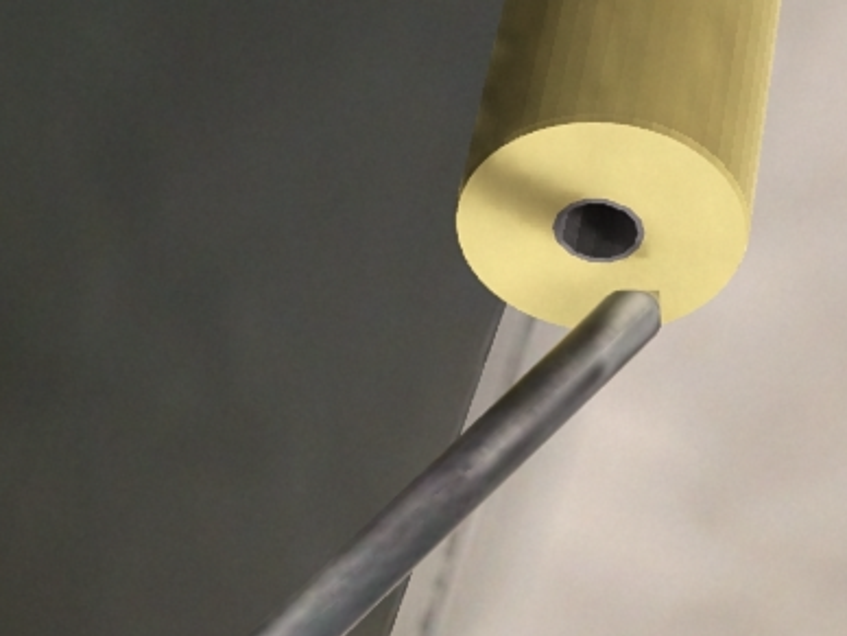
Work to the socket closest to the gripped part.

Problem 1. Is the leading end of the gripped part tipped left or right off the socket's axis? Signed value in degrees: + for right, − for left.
25
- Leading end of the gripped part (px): [659, 289]

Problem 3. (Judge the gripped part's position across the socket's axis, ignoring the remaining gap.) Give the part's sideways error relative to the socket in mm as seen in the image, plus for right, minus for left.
+4.2 mm

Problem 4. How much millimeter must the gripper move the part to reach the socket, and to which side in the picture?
4.2 mm to the left
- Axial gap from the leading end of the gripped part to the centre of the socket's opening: 2.3 mm

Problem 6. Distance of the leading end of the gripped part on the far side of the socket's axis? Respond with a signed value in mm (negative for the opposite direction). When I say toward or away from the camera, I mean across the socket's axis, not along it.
2.2
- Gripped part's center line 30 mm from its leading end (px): [380, 561]
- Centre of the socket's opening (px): [598, 230]
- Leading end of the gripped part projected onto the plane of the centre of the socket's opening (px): [663, 264]
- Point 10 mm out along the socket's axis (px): [577, 340]
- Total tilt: 25°
